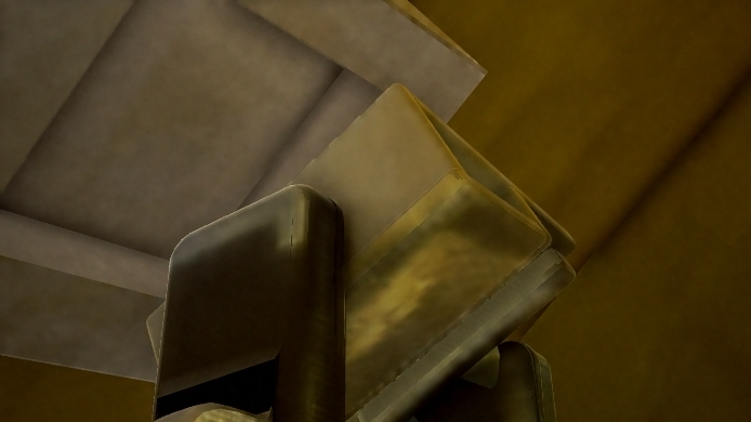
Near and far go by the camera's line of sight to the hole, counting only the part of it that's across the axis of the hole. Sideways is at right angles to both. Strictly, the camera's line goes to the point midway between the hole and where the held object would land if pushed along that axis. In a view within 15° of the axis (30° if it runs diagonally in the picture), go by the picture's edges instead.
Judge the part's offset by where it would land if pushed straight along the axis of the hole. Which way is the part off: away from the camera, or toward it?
away
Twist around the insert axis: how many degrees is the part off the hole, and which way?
5.8°, clockwise
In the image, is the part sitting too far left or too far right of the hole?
Right
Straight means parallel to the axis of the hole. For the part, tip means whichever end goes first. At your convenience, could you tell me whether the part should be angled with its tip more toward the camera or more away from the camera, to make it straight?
Toward
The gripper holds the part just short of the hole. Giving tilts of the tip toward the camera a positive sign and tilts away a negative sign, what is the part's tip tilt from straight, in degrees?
-4.9°
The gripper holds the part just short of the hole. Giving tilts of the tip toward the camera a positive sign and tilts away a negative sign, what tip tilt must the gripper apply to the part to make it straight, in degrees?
+4.9°
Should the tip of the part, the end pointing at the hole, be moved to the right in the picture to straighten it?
No
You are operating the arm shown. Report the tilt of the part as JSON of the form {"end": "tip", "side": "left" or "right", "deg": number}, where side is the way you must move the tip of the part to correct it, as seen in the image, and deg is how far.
{"end": "tip", "side": "left", "deg": 8.1}
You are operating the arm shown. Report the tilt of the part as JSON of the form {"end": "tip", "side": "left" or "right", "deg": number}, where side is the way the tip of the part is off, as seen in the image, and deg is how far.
{"end": "tip", "side": "right", "deg": 8.1}
